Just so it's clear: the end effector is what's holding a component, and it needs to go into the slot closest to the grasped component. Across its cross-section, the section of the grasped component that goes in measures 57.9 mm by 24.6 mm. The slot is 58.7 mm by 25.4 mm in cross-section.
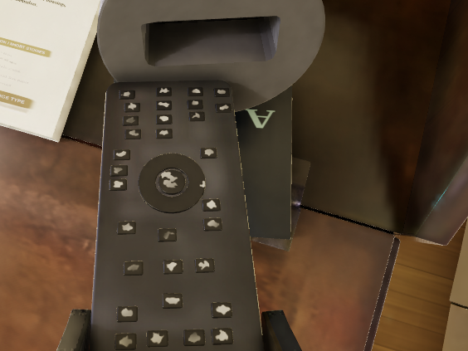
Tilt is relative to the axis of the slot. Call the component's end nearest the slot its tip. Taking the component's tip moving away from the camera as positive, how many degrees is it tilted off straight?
-4°
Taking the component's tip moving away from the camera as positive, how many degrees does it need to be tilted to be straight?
4°
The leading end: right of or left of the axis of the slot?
left
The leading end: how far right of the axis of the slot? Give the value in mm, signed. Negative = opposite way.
-20.3
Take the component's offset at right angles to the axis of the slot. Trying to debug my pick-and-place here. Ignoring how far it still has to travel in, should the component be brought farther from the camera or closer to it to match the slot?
Closer
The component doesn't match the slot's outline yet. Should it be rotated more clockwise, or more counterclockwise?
It should be rotated more counterclockwise.
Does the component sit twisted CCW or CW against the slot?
It sits twisted 3° CW.
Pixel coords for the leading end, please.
(168,95)
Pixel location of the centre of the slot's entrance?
(210,42)
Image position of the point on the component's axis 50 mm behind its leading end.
(171,187)
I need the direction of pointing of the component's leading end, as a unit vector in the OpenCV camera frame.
[-0.03, -0.80, 0.60]
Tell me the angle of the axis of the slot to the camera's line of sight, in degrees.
41°
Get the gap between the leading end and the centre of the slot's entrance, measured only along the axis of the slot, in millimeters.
1.4 mm
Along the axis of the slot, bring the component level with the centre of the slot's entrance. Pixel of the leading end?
(168,93)
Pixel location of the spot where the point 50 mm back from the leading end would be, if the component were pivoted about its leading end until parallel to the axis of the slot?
(170,182)
